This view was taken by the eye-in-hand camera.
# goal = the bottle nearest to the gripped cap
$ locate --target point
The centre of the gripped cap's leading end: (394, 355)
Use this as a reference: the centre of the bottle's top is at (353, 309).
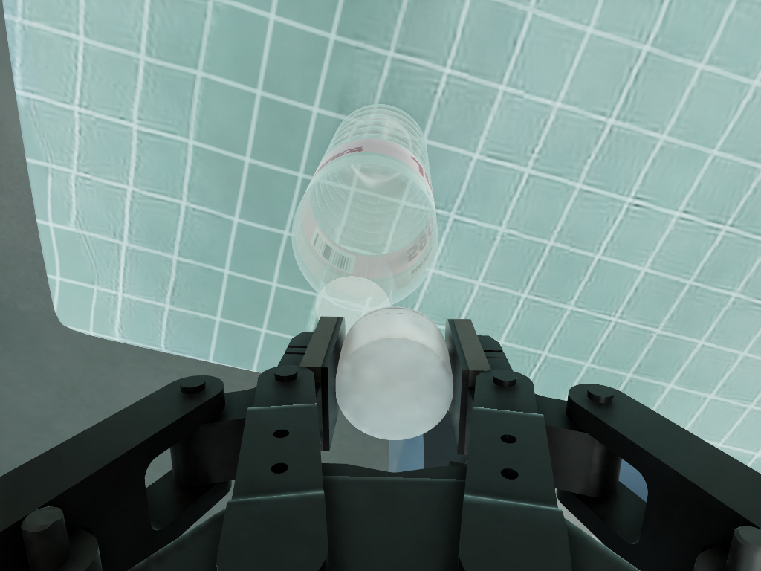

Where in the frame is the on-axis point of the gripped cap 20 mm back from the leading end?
(394, 389)

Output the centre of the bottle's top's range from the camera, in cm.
18.5 cm

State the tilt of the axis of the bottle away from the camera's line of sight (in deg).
31 degrees

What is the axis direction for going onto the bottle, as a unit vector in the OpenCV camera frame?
[0.04, -0.48, 0.88]

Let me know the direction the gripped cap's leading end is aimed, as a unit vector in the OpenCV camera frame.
[0.03, -0.32, 0.95]

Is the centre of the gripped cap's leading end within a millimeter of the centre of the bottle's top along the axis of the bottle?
no

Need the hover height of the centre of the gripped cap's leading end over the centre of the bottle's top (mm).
29.1 mm

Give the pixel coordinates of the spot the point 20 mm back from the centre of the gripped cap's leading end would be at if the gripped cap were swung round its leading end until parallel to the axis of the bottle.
(393, 400)

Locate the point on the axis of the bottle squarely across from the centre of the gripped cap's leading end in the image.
(344, 360)

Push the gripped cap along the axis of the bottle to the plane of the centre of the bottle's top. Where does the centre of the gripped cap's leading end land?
(396, 304)

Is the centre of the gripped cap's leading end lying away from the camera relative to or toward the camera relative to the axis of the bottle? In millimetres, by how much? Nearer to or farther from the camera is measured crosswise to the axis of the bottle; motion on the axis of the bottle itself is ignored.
toward, 3.6 mm

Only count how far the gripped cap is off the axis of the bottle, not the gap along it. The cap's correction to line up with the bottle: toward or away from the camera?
Away

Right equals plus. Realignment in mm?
-14.4 mm

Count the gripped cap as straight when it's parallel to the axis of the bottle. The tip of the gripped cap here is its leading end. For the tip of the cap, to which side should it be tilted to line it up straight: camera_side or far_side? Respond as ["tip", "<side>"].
["tip", "camera_side"]

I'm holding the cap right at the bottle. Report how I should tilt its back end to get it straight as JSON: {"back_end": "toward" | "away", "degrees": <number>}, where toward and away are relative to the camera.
{"back_end": "away", "degrees": 10}

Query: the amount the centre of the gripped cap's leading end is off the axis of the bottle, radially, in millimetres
14.9 mm
